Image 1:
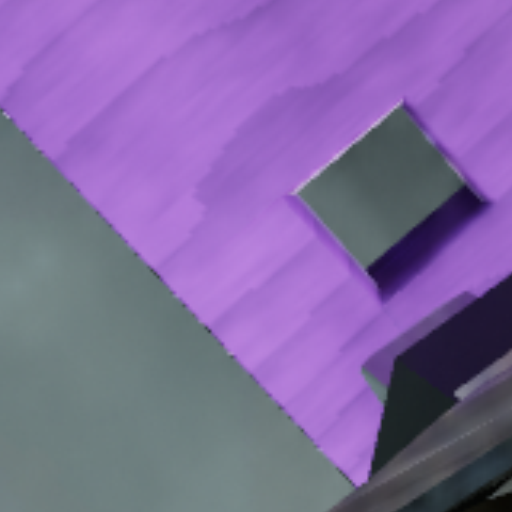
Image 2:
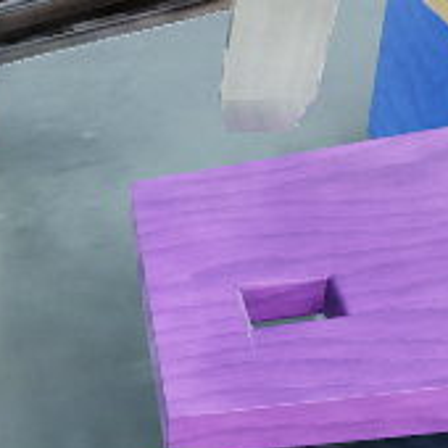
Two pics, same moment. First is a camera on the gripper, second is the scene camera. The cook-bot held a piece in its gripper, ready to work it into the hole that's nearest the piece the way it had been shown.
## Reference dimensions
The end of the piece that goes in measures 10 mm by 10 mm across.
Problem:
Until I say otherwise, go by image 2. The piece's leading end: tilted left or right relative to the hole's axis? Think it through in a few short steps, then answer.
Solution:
Leading end at [259, 122]
10 mm back along its center line: [278, 23]
If it were straight, that would be at [266, 26]
The difference has a component of 12.2 px right
At about 10.07 px/mm, that's 12.2 / 10.07 = 1.2 mm
Its back end leans asin(1.2 / 10) = 7° that way, so its leading end points left
Answer: left

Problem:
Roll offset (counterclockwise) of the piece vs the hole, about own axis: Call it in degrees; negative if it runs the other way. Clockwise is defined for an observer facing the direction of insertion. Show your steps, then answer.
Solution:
Across its leading end, its midline runs from [222, 123] to [296, 122]
Matched to the hole, that would run from [222, 124] to [296, 120]
So it's rolled about 8° clockwise
Answer: -8

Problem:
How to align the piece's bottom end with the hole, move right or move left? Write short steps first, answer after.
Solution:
Leading end at [259, 122], hole at [291, 299]
Gap along the axis ≈ 24.0 mm
Pushed straight in, it lands at [245, 311]
Its miss has a component of 45.5 px left
Scale that way ≈ 8.11 px/mm
Offset = 45.5 / 8.11 = 5.6 mm
Answer: right

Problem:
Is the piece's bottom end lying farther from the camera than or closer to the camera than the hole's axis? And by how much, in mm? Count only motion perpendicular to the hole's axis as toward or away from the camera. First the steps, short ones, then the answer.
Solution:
Image 2: leading end at [259, 122], hole at [291, 299]
Image 1: leading end at [427, 366], hole at [393, 200]
Let g be the gap along the axis, d the offset away from image 2's camera, and s the offset to the right in image 2
s ≈ -5.6 mm
In image 2 it looks 19.8 mm out along the axis: 0.88 g + 0.47 d + 0.01 s = 19.8
In image 1 it looks 11.1 mm out along the axis: 0.4 g - 0.9 d + 0.17 s = 11.1
Solving: g = 24.0 mm, d = -2.7 mm
Answer: 2.7 mm closer
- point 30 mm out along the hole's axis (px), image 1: [499, 327]
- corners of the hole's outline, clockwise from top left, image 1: [292, 196], [405, 102], [491, 205], [381, 297]
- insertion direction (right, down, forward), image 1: [-0.38, -0.37, 0.85]
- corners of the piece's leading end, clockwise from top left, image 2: [223, 111], [295, 110], [297, 134], [221, 135]
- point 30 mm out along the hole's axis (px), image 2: [319, 49]
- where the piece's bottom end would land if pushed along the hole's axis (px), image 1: [348, 262]
